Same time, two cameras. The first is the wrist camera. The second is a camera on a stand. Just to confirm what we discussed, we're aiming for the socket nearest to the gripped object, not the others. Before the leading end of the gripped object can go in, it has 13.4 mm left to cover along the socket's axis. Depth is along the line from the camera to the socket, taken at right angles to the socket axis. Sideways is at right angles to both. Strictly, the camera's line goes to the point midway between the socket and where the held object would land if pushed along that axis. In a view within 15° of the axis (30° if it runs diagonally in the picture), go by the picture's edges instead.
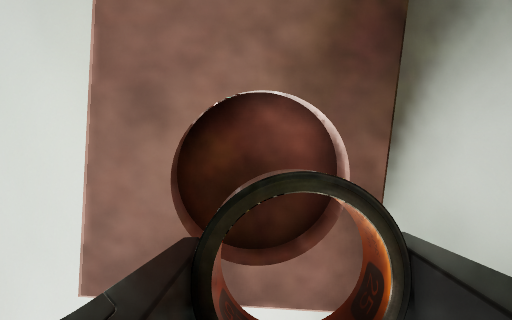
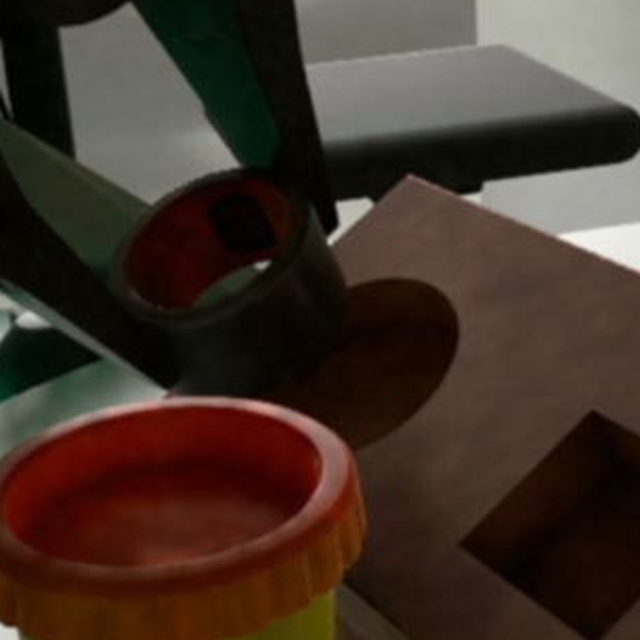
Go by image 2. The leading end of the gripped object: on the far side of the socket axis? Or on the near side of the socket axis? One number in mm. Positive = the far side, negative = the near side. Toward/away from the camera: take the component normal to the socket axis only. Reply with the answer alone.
+14.7

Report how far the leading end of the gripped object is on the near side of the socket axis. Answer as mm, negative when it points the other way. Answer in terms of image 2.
-14.7

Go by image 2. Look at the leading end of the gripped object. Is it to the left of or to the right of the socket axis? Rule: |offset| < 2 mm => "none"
left

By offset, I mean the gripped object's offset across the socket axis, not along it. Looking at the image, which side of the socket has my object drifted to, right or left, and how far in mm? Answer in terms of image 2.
Left, 12.9 mm

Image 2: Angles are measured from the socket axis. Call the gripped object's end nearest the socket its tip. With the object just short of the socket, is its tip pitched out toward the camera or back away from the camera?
Back away from the camera

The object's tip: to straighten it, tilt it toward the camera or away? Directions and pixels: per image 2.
Toward, by 6°.

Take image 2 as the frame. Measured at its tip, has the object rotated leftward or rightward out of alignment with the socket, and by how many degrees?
Leftward, 5°

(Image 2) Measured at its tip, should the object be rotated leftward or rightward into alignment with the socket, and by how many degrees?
Rightward, 5°
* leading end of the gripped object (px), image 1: x=291, y=255
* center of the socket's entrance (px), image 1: x=261, y=180
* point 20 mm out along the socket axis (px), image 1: x=266, y=193
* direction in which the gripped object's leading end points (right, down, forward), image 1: [-0.01, 0.00, 1.00]
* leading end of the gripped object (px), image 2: x=250, y=323
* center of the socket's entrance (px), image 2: x=349, y=364
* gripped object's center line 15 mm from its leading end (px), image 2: x=224, y=276
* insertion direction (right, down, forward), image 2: [0.45, 0.70, 0.55]
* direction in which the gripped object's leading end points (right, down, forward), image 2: [0.35, 0.69, 0.63]
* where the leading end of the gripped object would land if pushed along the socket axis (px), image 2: x=278, y=363
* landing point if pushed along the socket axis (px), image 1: x=285, y=240
